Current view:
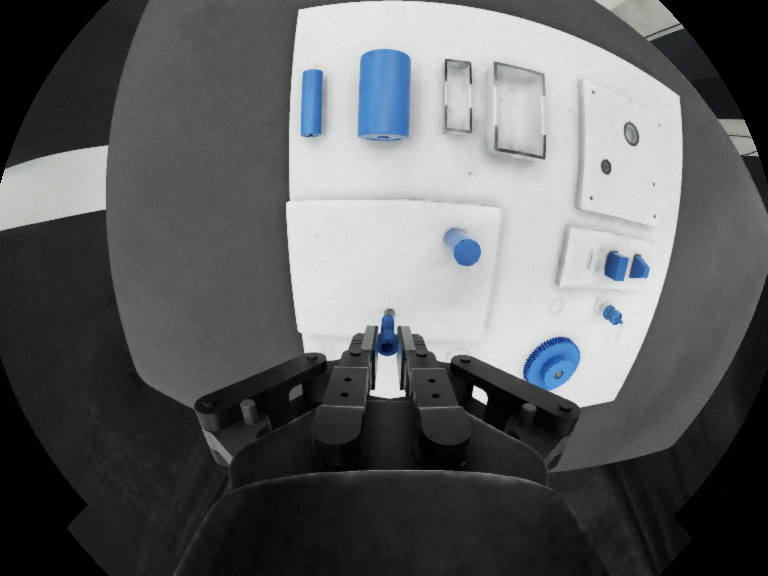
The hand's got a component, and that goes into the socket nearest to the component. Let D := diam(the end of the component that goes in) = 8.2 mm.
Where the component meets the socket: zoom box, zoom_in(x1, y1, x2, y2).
zoom_in(320, 260, 430, 370)
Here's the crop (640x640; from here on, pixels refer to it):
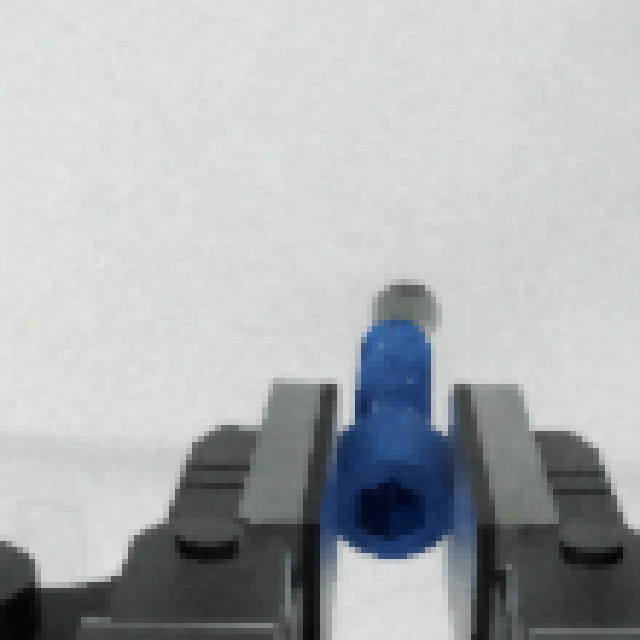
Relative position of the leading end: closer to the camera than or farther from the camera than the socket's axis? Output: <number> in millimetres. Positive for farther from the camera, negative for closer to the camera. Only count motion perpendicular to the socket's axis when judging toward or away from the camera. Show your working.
Leading end at (395,349), socket at (406,313)
Gap along the axis ≈ 26.4 mm
Pushed straight in, it lands at (405,249)
Its miss has a component of 63.6 px closer to the camera
Scale that way ≈ 7.0 px/mm
Offset = 63.6 / 7.0 = 9.1 mm
Final answer: -9.1
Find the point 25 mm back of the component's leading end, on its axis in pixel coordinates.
(391,488)
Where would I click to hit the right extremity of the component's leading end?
(432,351)
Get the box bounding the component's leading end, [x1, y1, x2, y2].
[359, 318, 432, 379]
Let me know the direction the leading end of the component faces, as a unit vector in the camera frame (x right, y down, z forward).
[0.03, -0.45, 0.89]
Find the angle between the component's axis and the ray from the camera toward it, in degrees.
34°
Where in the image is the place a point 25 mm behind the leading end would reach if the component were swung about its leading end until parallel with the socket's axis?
(384,470)
